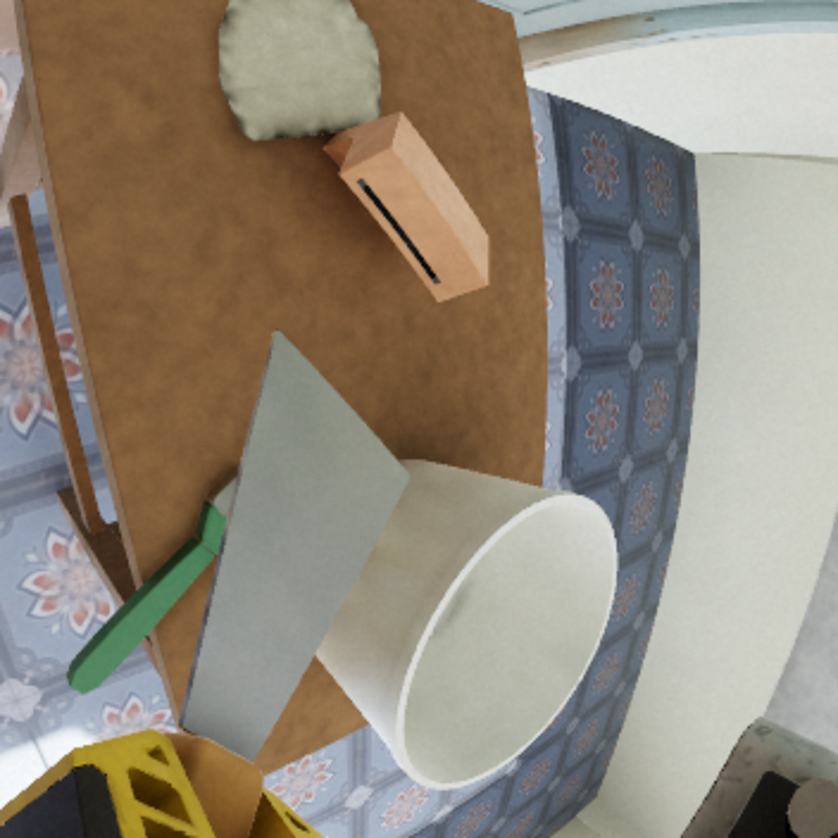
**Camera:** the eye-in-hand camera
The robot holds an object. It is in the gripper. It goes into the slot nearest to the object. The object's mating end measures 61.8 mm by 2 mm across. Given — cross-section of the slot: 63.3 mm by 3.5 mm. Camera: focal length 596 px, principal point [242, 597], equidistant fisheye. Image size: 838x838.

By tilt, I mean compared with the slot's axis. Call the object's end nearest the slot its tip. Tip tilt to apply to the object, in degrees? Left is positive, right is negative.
+4.3°
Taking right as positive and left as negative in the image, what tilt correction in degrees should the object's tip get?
-4.3°
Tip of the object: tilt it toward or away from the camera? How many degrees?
Toward, 4.0°
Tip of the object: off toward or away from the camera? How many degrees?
Away, 4.0°
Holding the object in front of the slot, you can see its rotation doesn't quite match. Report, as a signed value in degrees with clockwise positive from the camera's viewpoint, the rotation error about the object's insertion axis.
-4.3 degrees
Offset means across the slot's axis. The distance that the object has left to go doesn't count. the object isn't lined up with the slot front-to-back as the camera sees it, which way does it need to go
back, away from the camera
